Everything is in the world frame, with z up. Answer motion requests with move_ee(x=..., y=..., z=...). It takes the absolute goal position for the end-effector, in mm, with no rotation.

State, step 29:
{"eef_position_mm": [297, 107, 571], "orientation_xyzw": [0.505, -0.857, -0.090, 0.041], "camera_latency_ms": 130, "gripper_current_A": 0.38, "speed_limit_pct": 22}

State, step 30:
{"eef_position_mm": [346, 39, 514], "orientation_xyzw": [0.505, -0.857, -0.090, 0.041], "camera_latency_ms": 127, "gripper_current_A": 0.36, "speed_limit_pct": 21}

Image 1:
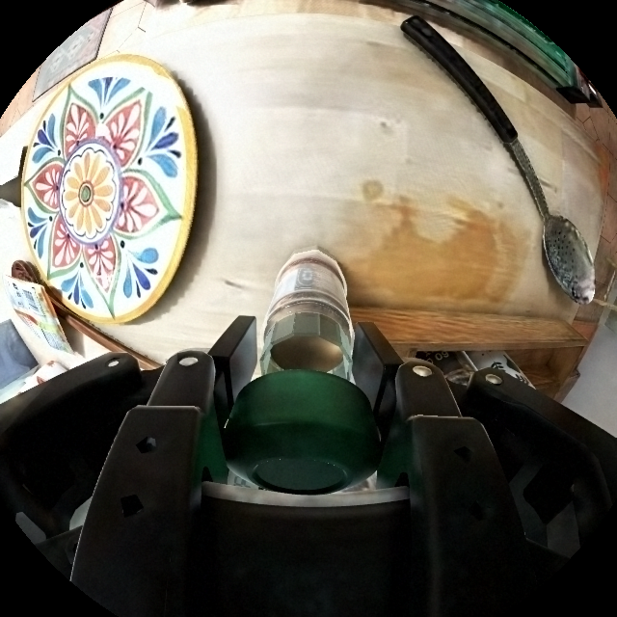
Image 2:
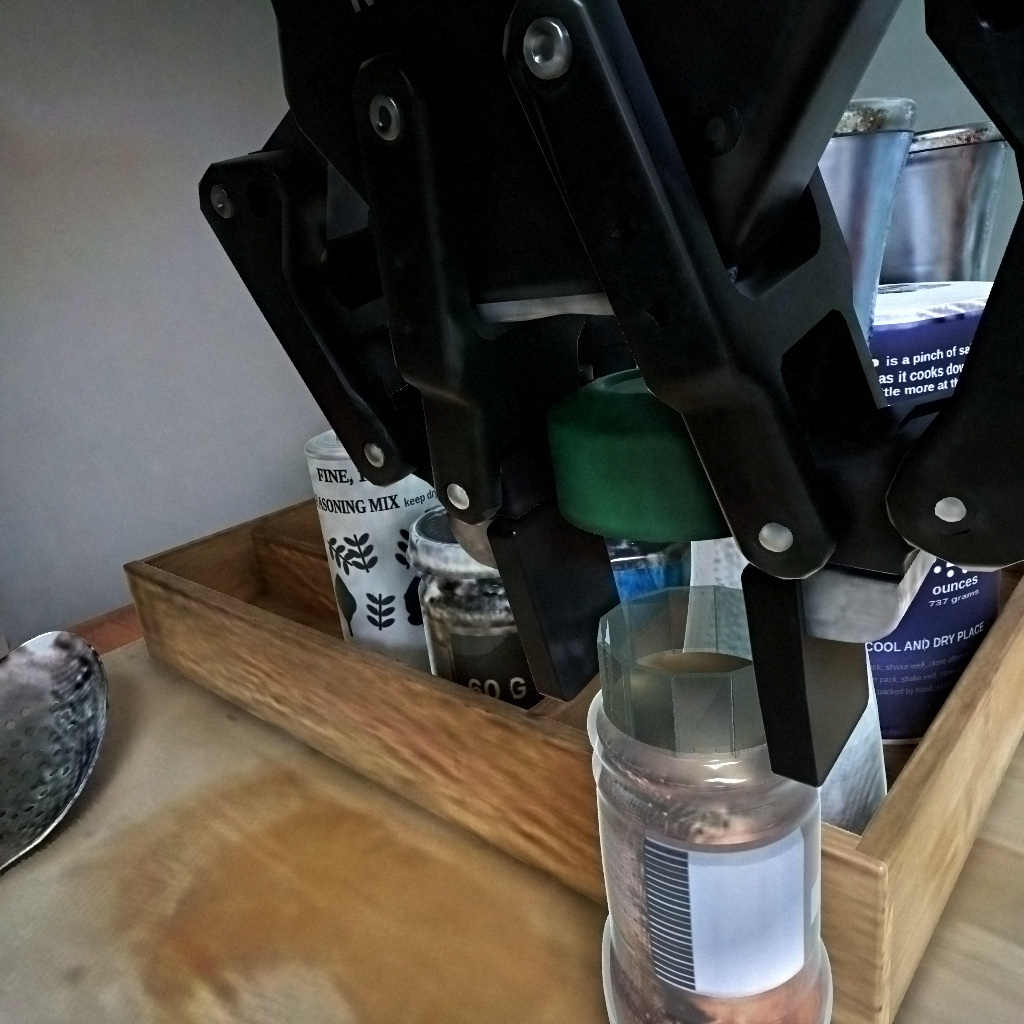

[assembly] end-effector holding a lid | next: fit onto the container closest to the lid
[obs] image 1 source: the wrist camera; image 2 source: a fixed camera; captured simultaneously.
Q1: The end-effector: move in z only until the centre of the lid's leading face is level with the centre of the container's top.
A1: move_ee(x=346, y=39, z=490)
